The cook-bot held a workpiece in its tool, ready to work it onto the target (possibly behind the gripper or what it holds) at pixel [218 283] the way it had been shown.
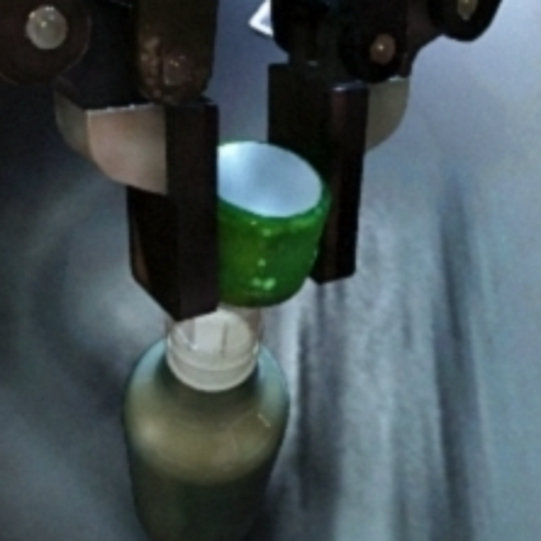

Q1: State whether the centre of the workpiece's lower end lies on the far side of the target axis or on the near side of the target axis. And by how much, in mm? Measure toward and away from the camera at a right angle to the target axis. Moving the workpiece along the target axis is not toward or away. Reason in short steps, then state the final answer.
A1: Bottom at (241, 260), target at (218, 283)
Gap along the axis ≈ 21.8 mm
Pushed straight on, it lands at (234, 316)
Its miss has a component of 30.5 px to the near side
Scale that way ≈ 4.06 px/mm
Offset = 30.5 / 4.06 = 7.5 mm
Answer: near side, 7.5 mm

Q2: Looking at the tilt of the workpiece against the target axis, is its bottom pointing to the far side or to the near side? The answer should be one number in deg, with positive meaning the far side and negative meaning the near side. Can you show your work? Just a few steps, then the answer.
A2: Bottom at (241, 260)
10 mm back along its center line: (252, 220)
If it were straight, that would be at (245, 230)
The difference has a component of 11.8 px to the far side
At about 4.57 px/mm, that's 11.8 / 4.57 = 2.6 mm
Its upper end leans asin(2.6 / 10) = 15° that way, so its bottom points to the near side
Answer: -15

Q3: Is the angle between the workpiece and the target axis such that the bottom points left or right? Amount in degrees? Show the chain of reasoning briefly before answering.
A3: Bottom at (241, 260)
10 mm back along its center line: (252, 220)
If it were straight, that would be at (245, 230)
The difference has a component of 5.5 px right
At about 5.61 px/mm, that's 5.5 / 5.61 = 1.0 mm
Its upper end leans asin(1.0 / 10) = 6° that way, so its bottom points left
Answer: left, 6°

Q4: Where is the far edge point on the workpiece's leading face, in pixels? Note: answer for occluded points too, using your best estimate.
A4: (244, 218)

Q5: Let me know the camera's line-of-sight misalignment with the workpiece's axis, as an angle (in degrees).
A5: 48°

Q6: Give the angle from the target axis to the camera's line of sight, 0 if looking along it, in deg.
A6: 31°

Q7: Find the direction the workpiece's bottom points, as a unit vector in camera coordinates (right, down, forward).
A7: [-0.26, 0.71, 0.66]

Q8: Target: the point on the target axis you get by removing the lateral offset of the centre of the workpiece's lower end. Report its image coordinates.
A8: (224, 225)

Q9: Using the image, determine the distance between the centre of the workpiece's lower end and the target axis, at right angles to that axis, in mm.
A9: 8.5 mm
